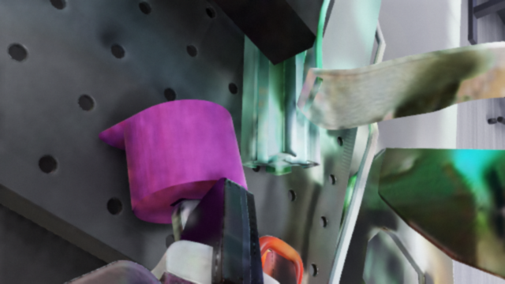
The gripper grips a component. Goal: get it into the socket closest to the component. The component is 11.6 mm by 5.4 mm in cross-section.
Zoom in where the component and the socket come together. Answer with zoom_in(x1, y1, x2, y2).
zoom_in(140, 140, 250, 250)
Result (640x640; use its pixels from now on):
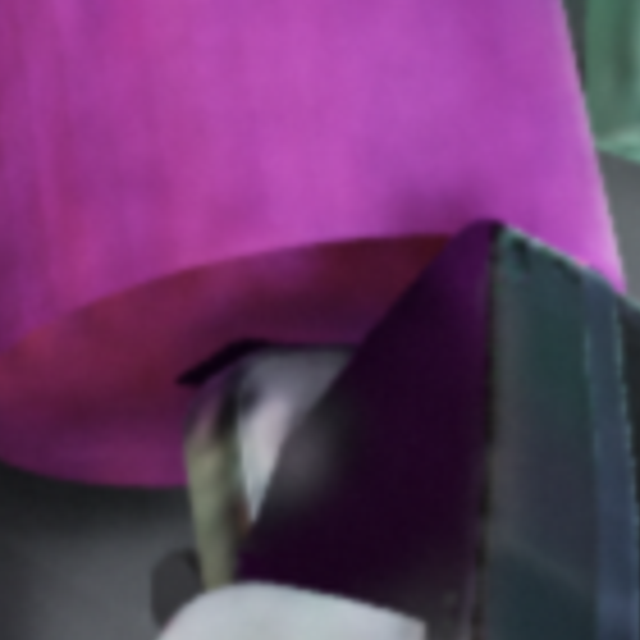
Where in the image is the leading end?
(291, 354)
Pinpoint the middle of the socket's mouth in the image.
(300, 371)
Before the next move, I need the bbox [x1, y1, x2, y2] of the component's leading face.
[181, 336, 400, 372]
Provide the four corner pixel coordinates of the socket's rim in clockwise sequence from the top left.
(167, 384), (240, 337), (429, 358), (355, 402)
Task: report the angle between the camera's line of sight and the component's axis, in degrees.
76 deg
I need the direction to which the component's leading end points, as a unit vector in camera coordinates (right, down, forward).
[-0.20, -0.92, 0.33]
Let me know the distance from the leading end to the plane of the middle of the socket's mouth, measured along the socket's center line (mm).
1 mm
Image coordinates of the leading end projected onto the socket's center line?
(303, 392)
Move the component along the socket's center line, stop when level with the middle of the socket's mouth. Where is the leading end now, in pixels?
(288, 333)
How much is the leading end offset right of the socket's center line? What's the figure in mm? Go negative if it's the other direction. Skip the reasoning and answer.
0
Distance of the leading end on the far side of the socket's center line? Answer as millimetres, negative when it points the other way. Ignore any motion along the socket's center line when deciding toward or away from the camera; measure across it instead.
-6
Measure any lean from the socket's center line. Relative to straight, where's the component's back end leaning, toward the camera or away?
It's leaning away from the camera.
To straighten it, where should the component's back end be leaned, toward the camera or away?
It should be leaned toward the camera.
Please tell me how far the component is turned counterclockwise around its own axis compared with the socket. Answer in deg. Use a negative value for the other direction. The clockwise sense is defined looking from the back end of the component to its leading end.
10
